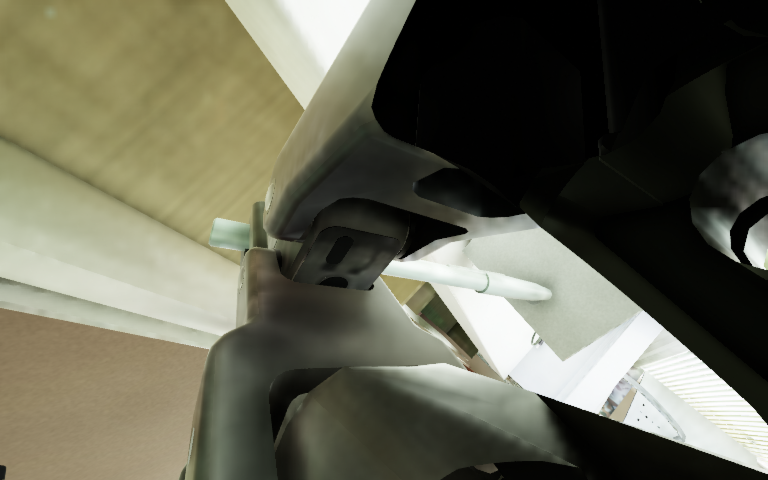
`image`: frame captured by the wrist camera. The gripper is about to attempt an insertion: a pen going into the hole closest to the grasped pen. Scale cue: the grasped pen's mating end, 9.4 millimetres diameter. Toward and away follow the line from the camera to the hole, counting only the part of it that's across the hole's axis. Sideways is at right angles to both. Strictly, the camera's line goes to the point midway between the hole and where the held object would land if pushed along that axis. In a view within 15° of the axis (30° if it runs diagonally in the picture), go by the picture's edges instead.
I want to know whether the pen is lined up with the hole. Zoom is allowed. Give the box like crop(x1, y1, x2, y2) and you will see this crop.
crop(500, 250, 600, 350)
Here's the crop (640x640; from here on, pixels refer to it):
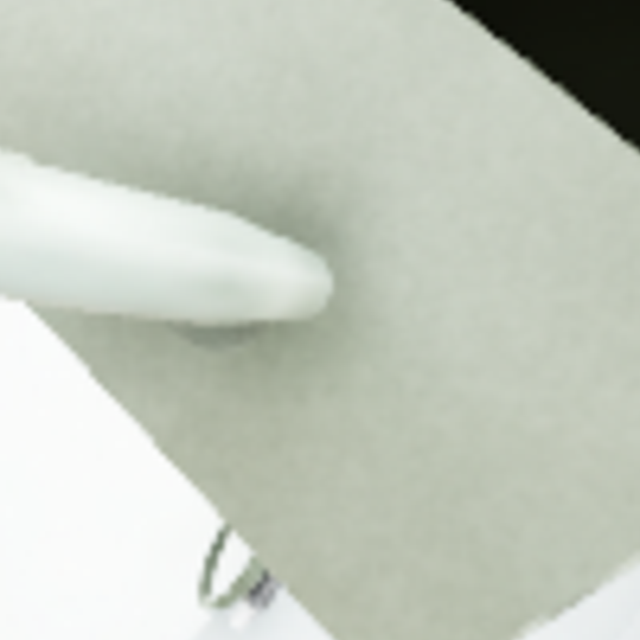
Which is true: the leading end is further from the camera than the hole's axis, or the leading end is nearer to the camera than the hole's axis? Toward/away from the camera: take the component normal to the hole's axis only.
Nearer
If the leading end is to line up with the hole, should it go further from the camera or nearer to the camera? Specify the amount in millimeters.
7.1 mm further
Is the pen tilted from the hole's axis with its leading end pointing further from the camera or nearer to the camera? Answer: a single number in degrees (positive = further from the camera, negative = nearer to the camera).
-7
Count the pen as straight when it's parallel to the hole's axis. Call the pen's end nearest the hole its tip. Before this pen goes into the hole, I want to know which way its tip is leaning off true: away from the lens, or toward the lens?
Toward the lens
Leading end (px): (296, 283)
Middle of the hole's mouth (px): (211, 290)
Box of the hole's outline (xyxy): [149, 230, 276, 350]
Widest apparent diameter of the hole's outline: 132 px
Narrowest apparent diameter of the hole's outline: 113 px
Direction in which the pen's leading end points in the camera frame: [0.86, 0.20, 0.47]
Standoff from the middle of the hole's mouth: 1.9 mm
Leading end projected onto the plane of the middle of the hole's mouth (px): (303, 280)
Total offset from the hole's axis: 7.5 mm
